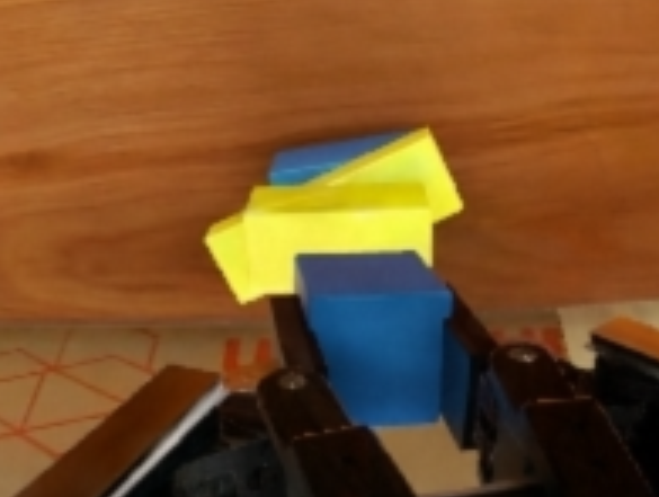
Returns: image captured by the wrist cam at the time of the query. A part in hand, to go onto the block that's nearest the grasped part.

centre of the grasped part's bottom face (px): (353, 311)
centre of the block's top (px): (338, 253)
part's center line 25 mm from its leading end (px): (374, 357)
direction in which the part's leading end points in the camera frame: [0.03, -0.24, 0.97]
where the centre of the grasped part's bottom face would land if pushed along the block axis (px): (355, 213)
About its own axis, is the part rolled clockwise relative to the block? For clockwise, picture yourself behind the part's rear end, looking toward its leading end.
yes
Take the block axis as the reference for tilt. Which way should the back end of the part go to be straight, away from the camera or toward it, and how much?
Away from the camera, 6 degrees.
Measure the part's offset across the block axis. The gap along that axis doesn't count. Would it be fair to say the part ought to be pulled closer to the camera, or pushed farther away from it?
pushed
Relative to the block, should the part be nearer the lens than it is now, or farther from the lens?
Farther
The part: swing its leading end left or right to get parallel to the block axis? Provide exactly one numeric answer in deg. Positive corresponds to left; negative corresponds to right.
-11
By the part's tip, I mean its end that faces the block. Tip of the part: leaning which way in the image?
Left
